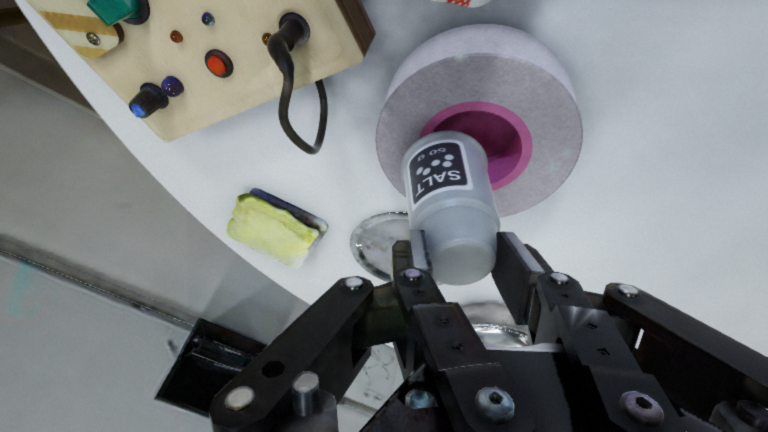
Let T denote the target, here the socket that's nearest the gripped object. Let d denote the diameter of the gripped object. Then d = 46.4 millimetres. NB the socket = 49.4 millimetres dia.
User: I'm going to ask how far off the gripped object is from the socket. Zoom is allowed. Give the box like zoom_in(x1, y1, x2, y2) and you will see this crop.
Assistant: zoom_in(310, 30, 580, 300)
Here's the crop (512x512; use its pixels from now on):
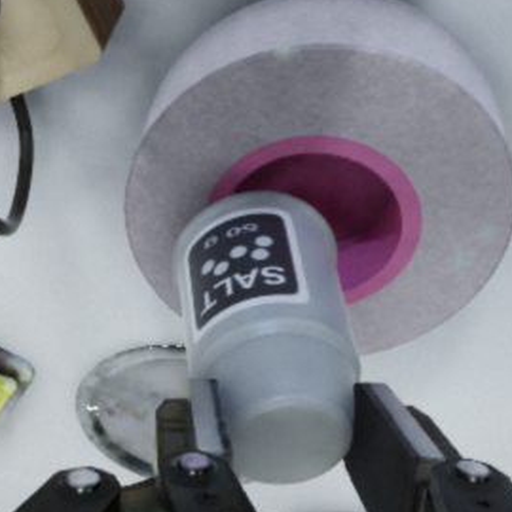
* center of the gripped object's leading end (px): (253,260)
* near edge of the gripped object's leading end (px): (256,188)
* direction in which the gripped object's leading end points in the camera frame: [0.01, -0.66, 0.75]
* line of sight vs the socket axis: 37°
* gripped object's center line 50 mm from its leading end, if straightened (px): (236,391)
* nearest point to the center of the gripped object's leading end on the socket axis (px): (308,242)
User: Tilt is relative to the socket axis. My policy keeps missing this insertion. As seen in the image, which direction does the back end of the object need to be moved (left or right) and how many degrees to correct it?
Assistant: Left, 10 degrees
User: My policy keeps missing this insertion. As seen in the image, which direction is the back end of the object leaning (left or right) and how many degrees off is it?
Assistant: Right, 10 degrees
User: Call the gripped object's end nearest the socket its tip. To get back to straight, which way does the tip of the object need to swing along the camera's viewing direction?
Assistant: Toward the camera
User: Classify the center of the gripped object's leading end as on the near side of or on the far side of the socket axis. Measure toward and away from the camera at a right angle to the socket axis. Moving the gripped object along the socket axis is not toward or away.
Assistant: far side
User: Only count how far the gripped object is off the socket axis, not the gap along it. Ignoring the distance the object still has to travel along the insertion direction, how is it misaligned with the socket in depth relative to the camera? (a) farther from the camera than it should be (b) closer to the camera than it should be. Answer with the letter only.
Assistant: a
